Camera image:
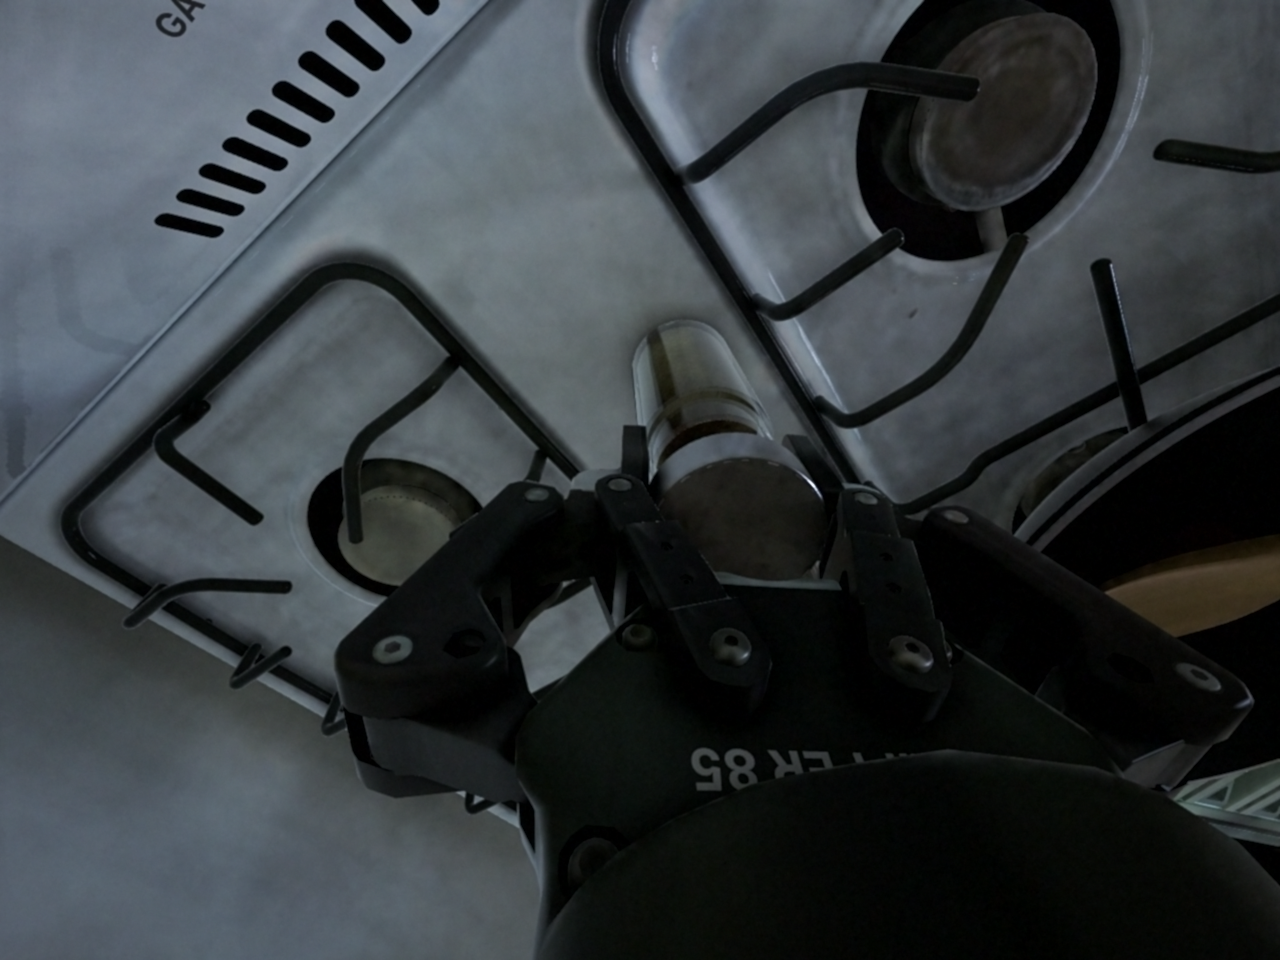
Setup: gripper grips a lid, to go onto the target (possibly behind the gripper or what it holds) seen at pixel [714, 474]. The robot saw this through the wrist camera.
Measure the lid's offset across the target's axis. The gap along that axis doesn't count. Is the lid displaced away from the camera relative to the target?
No
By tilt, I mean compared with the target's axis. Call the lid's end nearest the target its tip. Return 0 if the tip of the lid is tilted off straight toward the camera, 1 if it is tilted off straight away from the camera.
1
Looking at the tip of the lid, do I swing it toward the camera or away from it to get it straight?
Toward
